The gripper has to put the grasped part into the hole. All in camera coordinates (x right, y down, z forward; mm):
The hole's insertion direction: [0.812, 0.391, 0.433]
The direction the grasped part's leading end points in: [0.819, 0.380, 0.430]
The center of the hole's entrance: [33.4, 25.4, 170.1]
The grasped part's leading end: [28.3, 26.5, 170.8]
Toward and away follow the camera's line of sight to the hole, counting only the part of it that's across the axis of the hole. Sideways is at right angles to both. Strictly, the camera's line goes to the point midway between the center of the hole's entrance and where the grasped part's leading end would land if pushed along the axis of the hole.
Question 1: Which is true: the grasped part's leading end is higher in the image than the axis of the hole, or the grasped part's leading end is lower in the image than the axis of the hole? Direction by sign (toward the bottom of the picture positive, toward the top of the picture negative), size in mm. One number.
3.1

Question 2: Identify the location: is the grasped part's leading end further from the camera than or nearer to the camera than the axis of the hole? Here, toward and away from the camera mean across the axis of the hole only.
further

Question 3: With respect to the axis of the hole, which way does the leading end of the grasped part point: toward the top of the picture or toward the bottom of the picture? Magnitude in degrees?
1° up
